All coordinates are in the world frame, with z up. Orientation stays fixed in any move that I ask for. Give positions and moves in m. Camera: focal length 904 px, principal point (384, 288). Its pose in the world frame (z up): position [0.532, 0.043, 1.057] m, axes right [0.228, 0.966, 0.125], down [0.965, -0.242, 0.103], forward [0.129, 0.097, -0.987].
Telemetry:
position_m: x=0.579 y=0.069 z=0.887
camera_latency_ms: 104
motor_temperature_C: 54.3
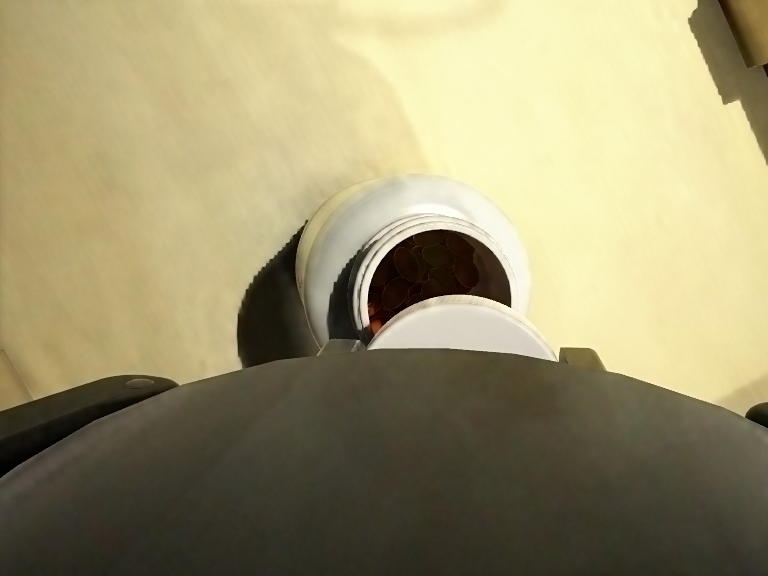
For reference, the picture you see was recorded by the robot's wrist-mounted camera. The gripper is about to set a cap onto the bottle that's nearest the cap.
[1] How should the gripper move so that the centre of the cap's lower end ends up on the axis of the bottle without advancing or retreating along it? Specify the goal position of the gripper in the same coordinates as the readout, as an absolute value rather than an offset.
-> x=0.564 y=0.073 z=0.887

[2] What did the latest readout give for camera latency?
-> 104 ms
